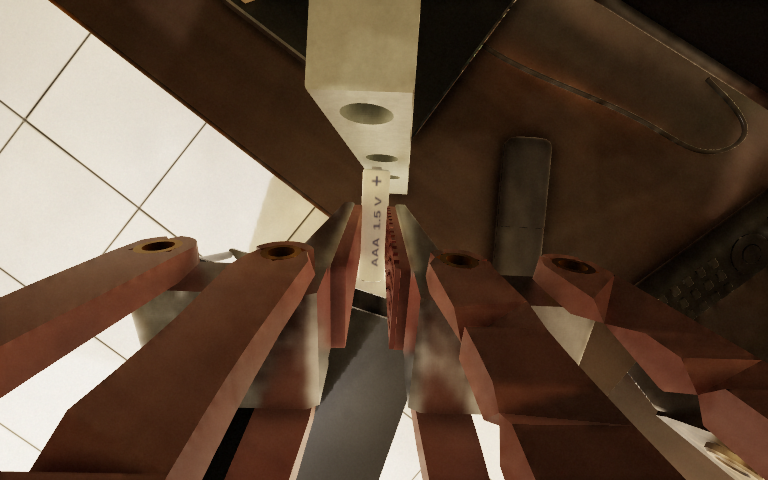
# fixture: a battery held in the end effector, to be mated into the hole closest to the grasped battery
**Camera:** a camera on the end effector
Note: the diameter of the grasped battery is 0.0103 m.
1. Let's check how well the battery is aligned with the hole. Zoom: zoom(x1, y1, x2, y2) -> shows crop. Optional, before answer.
zoom(300, 150, 460, 310)
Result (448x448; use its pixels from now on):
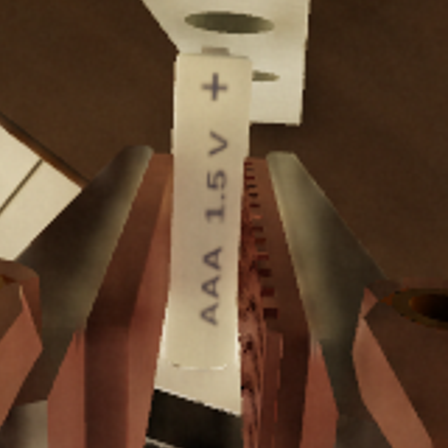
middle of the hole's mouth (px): [229, 23]
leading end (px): [215, 47]
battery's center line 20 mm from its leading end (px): [207, 195]
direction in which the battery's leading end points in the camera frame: [0.06, -0.98, -0.20]
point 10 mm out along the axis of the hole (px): [224, 99]
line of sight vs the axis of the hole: 77 deg
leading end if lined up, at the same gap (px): [228, 46]
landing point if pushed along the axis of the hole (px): [217, 25]
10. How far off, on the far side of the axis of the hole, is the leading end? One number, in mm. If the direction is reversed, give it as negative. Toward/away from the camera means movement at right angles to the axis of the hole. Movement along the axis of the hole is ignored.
1.5
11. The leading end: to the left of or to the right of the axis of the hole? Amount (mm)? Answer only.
1.7 mm left
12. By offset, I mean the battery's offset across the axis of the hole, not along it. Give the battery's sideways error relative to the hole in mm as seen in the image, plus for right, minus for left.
-1.7 mm
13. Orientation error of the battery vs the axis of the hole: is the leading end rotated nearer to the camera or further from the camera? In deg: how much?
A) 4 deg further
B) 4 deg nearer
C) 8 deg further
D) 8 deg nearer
D
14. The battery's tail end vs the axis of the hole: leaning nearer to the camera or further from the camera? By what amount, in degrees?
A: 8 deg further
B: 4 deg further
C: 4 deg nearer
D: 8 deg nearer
A
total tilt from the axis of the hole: 8 deg
